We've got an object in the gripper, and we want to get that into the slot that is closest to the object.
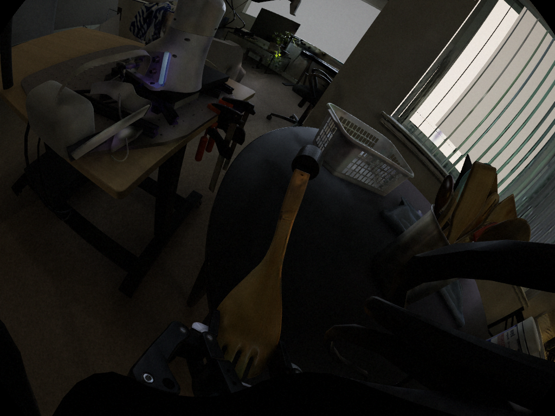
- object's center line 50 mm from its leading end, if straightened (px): [294, 188]
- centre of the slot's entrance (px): [305, 168]
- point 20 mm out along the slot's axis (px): [302, 173]
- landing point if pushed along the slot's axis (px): [302, 172]

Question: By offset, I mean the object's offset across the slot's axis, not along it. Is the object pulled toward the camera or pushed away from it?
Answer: pushed
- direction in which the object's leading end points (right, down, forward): [0.25, -0.61, 0.75]

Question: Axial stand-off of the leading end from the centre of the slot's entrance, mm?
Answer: Can't tell exactly at this size: roughly 0 to 26 mm. A closer look would help.
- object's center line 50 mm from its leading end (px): [296, 189]
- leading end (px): [302, 172]
